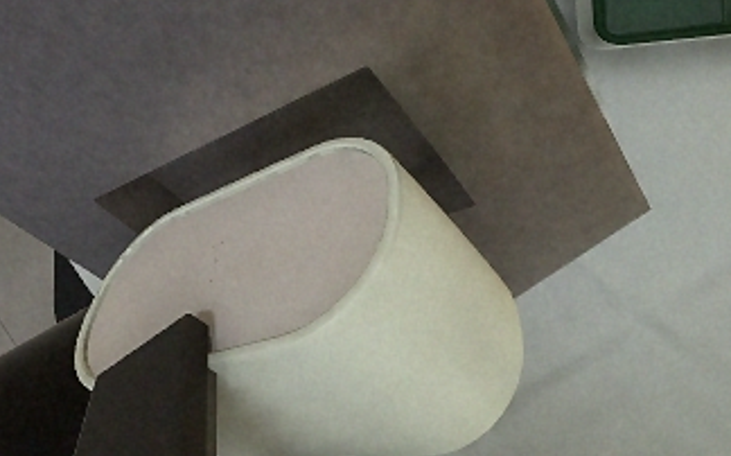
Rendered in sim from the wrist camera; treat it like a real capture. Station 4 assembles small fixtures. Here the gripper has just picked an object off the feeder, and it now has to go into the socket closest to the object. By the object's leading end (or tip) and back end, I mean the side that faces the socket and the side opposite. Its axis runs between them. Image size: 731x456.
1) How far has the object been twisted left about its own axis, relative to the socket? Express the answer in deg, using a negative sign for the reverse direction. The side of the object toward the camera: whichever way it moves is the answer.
2

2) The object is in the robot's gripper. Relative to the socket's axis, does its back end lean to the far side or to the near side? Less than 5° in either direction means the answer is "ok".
ok

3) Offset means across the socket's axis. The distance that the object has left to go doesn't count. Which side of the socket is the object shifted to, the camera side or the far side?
The far side, 4 mm.

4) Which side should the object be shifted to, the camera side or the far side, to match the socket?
The camera side, 4 mm.

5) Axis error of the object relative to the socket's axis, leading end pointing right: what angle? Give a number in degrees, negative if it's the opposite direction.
1
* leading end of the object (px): (301, 233)
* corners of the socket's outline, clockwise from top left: (91, 200), (368, 64), (478, 206), (213, 288)
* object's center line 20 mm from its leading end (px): (287, 318)
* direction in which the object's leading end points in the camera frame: [0.13, -0.66, 0.74]
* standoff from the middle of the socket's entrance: 4 mm
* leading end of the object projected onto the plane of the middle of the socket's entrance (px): (303, 218)
